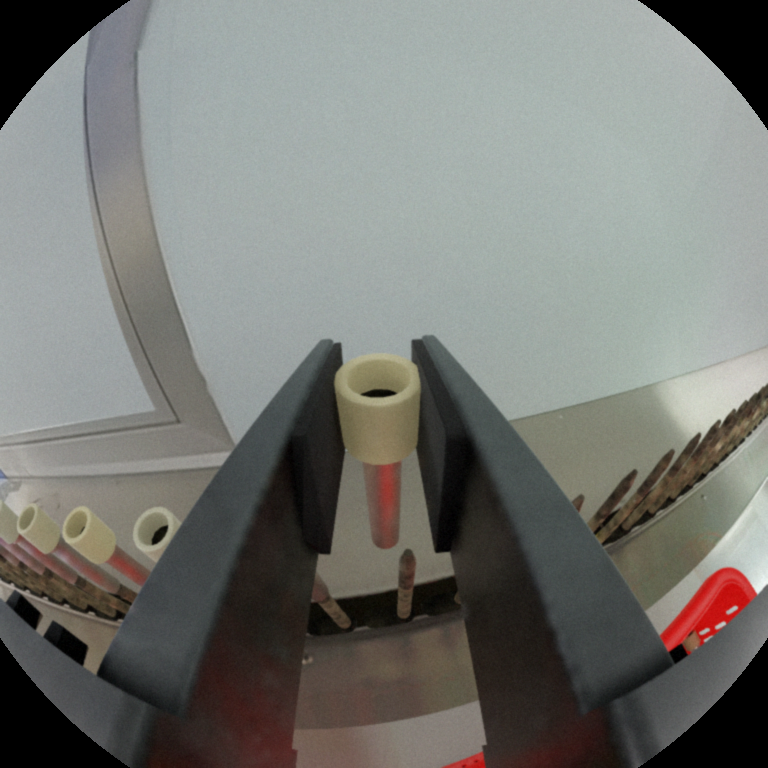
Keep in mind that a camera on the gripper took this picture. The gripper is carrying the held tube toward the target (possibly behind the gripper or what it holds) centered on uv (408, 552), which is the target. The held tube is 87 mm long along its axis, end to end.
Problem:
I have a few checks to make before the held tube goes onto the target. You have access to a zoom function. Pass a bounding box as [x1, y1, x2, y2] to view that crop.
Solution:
[330, 490, 430, 590]
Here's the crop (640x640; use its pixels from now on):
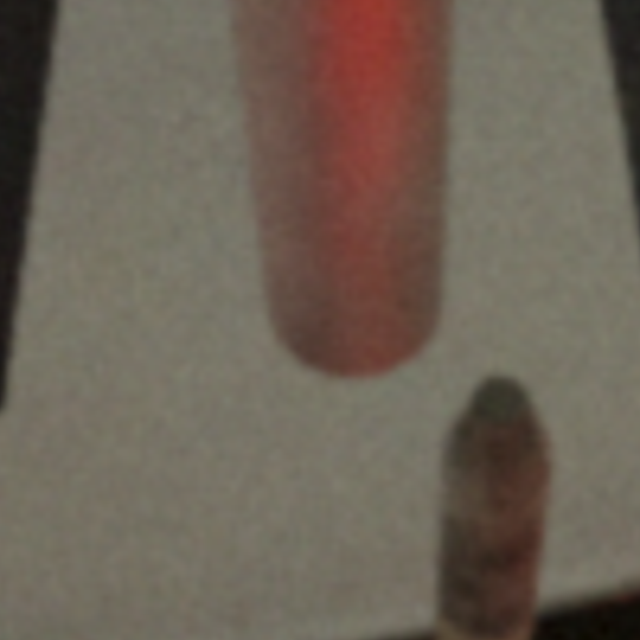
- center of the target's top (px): (499, 400)
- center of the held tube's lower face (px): (354, 300)
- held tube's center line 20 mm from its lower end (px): (348, 163)
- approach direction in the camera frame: [0.04, 0.80, 0.60]
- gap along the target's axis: 13 mm
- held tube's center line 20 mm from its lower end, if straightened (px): (343, 162)
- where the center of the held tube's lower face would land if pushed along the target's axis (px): (360, 371)

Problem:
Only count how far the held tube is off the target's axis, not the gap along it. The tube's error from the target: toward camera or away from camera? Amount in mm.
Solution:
Away from camera, 3 mm.
